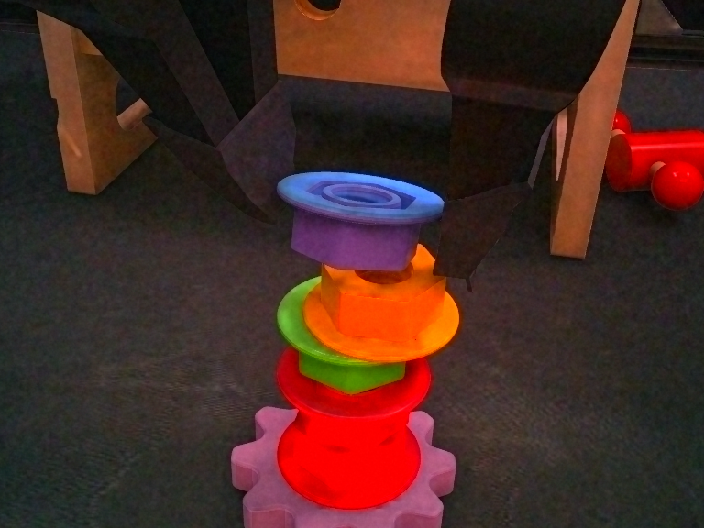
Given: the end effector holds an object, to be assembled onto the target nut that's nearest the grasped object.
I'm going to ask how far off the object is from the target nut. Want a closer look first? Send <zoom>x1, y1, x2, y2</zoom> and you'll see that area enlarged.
<zoom>150, 90, 510, 450</zoom>
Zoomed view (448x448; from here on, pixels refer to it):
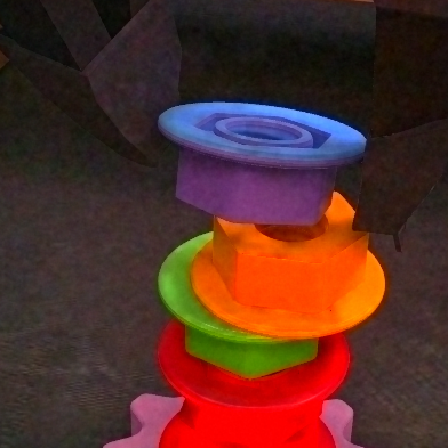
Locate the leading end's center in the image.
(254, 200)
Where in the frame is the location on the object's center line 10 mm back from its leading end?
(262, 143)
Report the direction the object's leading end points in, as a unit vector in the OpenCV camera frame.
[-0.12, 0.94, 0.32]
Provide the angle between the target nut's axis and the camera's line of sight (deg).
58°
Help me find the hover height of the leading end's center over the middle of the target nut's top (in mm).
4.4 mm
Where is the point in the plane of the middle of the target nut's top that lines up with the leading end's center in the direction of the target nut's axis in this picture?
(253, 222)
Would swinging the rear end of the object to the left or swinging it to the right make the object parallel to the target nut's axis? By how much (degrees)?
left, 4°
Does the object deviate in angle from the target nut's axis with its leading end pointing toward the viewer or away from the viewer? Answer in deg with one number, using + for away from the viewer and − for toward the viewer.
-13
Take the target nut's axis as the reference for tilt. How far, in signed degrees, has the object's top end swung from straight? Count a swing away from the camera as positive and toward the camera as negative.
+13°
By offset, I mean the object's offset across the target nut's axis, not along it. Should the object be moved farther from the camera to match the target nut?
Yes
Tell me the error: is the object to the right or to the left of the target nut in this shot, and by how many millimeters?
To the left, 6.3 millimeters
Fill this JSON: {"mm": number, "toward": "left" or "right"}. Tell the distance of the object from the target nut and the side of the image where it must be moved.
{"mm": 6.3, "toward": "right"}
